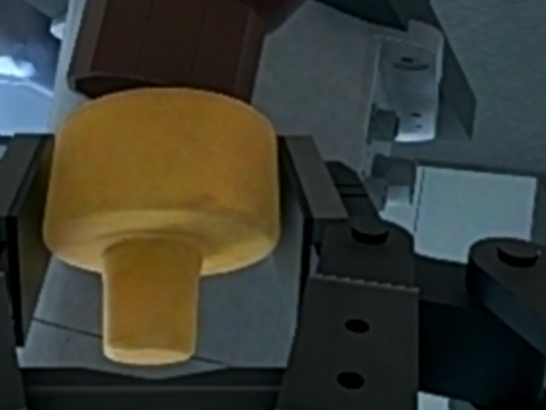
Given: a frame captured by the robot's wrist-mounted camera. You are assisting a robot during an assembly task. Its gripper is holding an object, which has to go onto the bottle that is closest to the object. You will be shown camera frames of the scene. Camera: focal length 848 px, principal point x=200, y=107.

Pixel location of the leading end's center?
x=166, y=136

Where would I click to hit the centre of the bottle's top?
x=155, y=103

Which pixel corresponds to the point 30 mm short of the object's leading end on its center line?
x=165, y=297

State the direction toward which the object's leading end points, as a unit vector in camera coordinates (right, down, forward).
[-0.01, -0.89, 0.45]

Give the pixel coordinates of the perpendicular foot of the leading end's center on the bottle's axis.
x=148, y=135

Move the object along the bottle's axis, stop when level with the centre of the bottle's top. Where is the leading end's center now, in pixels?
x=173, y=104

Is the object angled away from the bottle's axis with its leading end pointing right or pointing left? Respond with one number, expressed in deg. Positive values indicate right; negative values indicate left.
-11

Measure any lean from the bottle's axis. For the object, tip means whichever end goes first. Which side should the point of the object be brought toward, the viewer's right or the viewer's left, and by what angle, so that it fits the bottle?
The viewer's right, 11°

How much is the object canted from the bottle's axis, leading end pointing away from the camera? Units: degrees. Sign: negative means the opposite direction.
15

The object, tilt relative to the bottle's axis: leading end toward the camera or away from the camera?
away

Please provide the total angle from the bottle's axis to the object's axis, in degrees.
18°
